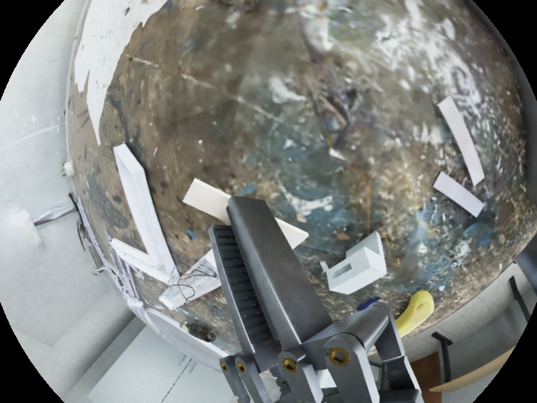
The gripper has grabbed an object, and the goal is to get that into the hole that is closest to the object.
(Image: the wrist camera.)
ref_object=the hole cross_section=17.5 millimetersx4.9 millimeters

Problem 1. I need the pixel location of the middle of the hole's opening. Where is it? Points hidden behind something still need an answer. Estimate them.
x=341, y=271
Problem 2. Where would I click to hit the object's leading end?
x=300, y=241
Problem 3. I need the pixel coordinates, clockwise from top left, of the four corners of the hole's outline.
x=332, y=273, x=350, y=262, x=351, y=268, x=333, y=279
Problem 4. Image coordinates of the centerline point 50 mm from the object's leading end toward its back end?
x=228, y=208
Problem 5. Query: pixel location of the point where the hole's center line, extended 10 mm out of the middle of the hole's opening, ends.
x=332, y=268
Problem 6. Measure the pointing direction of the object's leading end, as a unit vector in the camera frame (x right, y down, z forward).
[0.83, 0.43, 0.36]
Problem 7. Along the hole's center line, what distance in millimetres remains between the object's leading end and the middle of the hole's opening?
39.7 mm
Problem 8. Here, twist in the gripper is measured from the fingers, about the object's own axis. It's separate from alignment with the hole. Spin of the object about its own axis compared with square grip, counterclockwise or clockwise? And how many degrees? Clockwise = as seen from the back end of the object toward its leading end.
counterclockwise, 2 degrees
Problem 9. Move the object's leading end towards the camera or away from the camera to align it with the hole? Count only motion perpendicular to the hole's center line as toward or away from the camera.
towards
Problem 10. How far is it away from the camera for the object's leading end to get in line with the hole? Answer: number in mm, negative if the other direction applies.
-7.0
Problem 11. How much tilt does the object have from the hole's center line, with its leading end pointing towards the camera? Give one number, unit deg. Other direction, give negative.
0
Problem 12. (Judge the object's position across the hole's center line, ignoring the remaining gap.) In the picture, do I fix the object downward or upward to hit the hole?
Fix it downward in the picture.
